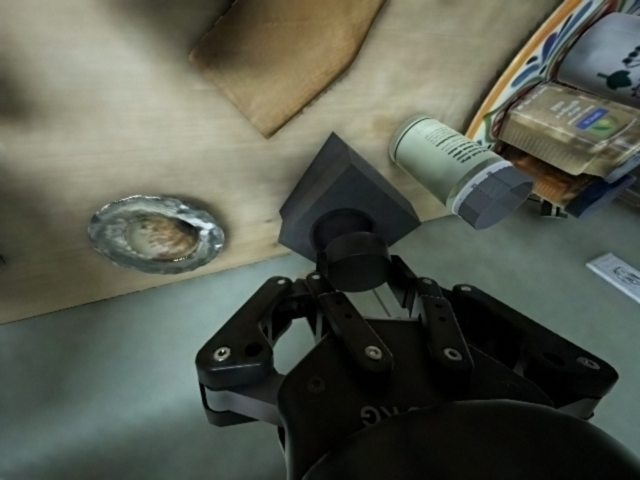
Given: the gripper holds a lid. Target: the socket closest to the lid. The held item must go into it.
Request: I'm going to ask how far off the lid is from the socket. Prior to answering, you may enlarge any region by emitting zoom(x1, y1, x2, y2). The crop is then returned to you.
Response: zoom(280, 170, 420, 310)
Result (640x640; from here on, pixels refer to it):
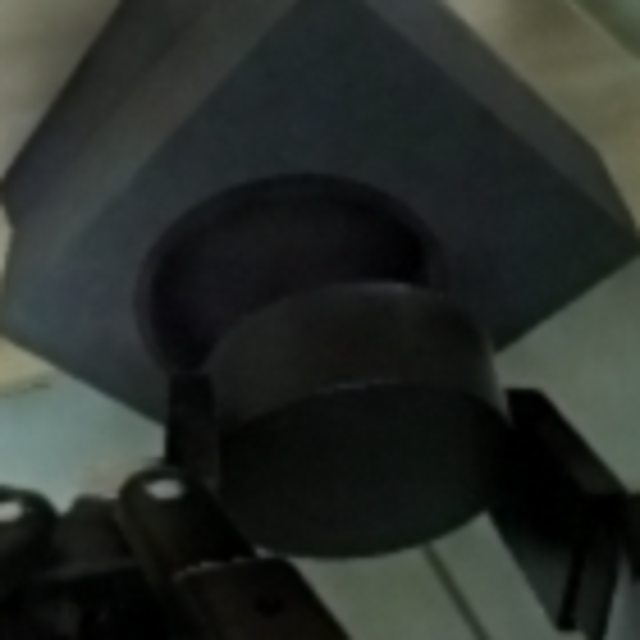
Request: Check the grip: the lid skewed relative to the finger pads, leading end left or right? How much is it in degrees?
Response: left, 2°
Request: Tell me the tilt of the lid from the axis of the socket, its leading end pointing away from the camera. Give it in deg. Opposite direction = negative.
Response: -5
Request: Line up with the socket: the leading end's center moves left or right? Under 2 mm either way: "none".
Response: left
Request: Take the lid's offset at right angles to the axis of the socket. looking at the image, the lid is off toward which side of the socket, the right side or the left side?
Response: the right side
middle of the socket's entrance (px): [289, 305]
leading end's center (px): [342, 384]
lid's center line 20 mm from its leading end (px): [360, 484]
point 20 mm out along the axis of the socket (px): [296, 384]
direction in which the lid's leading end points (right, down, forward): [-0.03, -0.73, 0.68]
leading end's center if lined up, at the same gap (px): [295, 377]
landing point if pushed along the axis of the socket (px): [332, 312]
